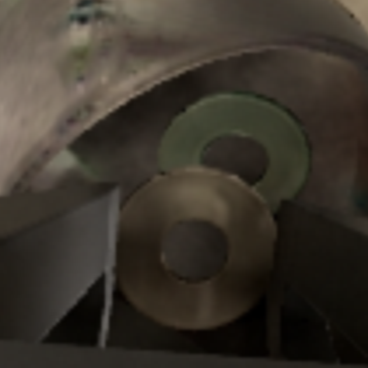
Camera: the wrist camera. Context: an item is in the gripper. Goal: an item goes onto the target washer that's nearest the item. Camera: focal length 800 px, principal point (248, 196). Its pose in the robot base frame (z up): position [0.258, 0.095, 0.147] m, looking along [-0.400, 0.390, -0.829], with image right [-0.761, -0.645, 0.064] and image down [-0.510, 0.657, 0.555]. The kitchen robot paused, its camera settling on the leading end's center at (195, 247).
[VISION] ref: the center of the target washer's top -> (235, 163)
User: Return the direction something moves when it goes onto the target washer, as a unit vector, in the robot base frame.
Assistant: [0.00, 0.00, -1.00]

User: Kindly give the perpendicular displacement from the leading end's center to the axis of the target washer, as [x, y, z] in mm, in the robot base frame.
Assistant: [-7.1, -2.5, 0.0]

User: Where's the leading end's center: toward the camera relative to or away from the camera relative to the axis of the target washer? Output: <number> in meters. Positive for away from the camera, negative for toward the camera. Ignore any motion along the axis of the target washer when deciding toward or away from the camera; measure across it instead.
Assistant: -0.0028

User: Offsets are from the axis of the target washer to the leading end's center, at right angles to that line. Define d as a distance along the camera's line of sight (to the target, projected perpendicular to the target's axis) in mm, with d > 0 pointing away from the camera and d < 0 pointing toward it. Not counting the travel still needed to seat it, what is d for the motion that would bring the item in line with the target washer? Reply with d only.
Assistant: 2.8

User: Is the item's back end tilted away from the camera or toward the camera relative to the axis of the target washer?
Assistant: toward

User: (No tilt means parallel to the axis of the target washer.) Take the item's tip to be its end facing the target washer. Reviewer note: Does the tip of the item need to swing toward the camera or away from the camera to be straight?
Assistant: The tip needs to swing 19.7° toward the camera.

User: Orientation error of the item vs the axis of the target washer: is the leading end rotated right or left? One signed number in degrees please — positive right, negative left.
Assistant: -1.4

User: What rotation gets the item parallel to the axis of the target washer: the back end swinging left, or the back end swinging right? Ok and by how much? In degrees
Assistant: left, 1.4°

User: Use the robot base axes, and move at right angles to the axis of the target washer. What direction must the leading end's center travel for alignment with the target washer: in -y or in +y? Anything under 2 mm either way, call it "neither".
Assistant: -y
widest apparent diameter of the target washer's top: 154 px
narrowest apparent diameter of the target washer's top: 131 px
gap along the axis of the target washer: 0.0266 m
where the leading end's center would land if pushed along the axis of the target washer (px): (193, 151)
